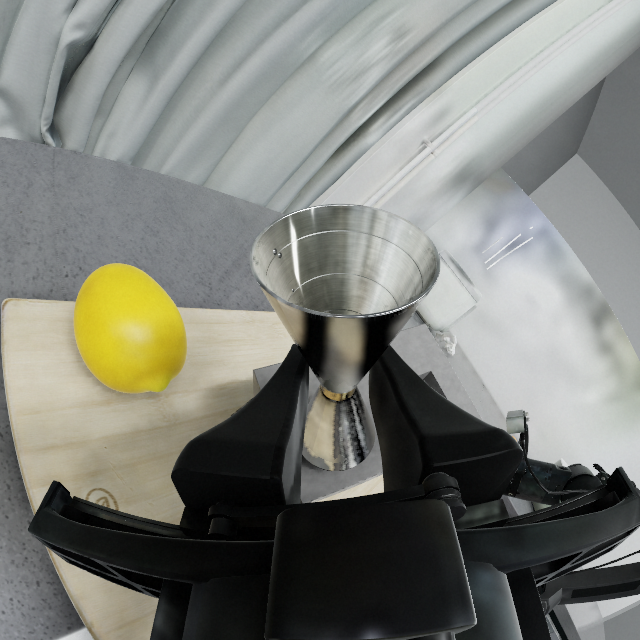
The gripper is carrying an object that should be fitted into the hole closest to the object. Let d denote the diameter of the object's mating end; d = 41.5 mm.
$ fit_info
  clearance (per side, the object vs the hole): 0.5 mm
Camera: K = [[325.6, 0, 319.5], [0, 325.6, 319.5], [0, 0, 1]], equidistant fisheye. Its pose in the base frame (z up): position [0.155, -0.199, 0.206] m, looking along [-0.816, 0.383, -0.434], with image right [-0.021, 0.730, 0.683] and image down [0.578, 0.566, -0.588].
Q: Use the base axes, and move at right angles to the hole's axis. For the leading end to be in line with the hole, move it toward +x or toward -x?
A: -x

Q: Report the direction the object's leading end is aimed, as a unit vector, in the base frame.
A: [-0.21, 0.68, -0.71]

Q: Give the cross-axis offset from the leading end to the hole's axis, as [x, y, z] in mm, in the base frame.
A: [-1.8, 0.0, 0.7]

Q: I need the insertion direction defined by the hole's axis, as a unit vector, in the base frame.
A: [-0.30, 0.52, -0.80]

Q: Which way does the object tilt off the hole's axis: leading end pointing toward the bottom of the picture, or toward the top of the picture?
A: Down

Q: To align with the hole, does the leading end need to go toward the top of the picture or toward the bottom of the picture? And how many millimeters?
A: 1.8 mm up

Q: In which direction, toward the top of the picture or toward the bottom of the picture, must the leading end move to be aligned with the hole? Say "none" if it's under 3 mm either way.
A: none

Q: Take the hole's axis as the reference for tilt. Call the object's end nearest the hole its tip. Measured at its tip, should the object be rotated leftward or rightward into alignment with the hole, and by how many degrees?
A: Leftward, 10°

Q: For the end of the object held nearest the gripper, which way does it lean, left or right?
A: left
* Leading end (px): (335, 433)
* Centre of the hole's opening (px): (334, 433)
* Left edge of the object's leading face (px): (295, 433)
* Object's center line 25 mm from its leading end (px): (336, 412)
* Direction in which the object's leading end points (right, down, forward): [0.02, 0.67, 0.74]
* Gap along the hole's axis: 5.8 mm
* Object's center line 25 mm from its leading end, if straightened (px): (347, 417)
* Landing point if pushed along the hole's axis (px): (333, 436)
